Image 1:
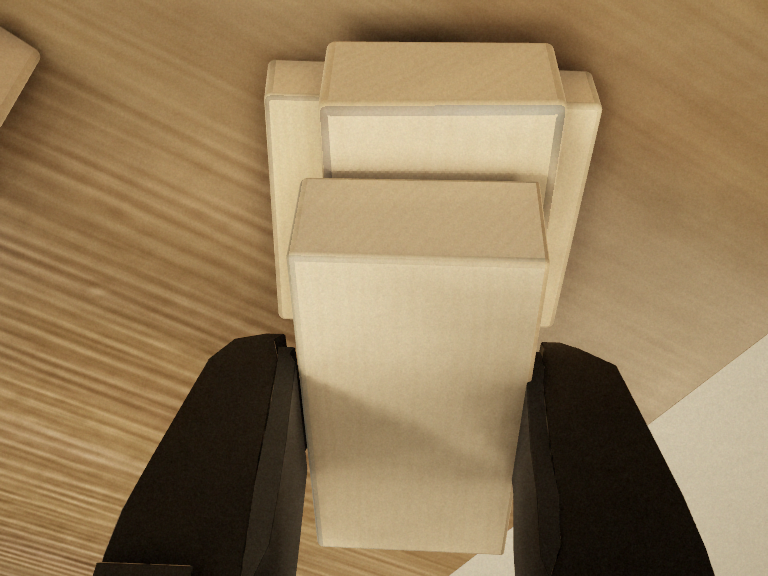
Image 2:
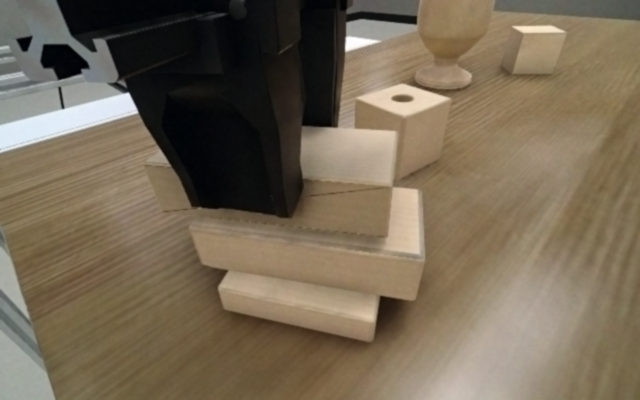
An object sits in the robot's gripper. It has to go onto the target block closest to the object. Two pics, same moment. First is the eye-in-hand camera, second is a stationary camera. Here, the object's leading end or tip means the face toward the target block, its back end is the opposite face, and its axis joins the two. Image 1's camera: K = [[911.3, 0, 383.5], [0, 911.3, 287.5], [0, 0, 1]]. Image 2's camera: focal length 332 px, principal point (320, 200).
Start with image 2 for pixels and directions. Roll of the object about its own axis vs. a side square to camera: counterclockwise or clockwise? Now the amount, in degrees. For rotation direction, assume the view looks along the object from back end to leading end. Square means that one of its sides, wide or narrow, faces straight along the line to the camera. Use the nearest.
clockwise, 23°
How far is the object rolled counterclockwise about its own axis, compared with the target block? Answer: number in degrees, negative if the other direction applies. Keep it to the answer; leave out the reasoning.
0
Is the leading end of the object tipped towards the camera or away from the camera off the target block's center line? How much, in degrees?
towards, 1°
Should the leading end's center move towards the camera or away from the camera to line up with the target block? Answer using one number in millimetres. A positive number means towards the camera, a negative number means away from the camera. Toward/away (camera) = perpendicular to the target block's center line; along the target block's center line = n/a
+5.4
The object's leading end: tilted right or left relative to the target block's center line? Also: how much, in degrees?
0°
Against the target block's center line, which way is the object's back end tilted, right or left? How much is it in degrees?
0°
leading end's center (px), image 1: (415, 346)
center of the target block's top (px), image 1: (435, 295)
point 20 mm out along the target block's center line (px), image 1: (438, 408)
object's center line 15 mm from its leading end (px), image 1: (413, 429)
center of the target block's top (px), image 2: (311, 206)
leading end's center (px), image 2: (283, 193)
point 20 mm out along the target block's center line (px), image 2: (306, 140)
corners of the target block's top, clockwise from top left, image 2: (233, 169), (423, 187), (426, 259), (185, 227)
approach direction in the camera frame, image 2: [0.04, 0.80, 0.59]
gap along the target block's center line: 1.2 mm
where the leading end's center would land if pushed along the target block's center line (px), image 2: (284, 197)
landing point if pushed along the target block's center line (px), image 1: (415, 339)
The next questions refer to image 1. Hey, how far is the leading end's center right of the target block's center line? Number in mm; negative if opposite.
-3.0
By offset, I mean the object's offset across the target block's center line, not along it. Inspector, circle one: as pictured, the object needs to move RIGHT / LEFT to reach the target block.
Right
